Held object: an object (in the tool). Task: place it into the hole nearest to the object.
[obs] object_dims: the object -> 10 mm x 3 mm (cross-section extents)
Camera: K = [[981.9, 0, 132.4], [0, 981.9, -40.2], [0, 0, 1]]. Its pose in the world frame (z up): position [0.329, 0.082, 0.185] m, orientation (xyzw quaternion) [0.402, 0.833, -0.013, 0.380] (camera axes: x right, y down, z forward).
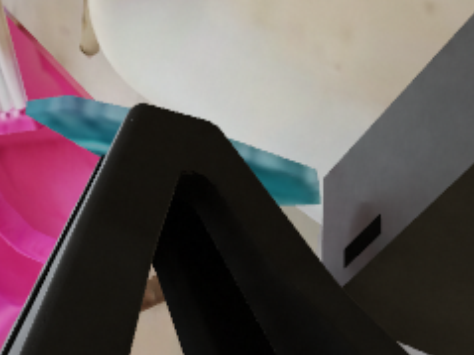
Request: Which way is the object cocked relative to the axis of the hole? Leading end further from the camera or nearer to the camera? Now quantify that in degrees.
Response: 7° further

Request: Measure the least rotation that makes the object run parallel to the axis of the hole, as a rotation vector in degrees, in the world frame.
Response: [9, 0, 1]

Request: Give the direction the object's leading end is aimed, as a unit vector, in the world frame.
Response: [0.01, 0.74, -0.67]

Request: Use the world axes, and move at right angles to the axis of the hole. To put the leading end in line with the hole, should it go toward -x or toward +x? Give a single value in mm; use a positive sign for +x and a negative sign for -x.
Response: -2

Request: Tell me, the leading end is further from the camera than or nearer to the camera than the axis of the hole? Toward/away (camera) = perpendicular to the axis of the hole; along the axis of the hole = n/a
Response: Further

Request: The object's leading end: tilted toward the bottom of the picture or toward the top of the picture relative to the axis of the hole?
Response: Up

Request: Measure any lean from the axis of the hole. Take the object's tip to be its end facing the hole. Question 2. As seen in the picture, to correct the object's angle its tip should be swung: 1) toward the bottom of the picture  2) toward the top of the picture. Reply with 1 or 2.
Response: 1

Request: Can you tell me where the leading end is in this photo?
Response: [321, 194]

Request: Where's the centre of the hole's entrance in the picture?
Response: [362, 241]

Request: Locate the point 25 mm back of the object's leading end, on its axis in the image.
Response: [183, 152]

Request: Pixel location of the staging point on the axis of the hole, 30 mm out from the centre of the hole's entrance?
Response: [190, 167]

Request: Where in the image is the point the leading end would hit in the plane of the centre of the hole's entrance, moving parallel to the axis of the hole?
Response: [355, 209]

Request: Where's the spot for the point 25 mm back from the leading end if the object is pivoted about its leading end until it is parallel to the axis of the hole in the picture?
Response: [184, 134]

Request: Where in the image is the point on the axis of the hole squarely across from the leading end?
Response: [326, 226]
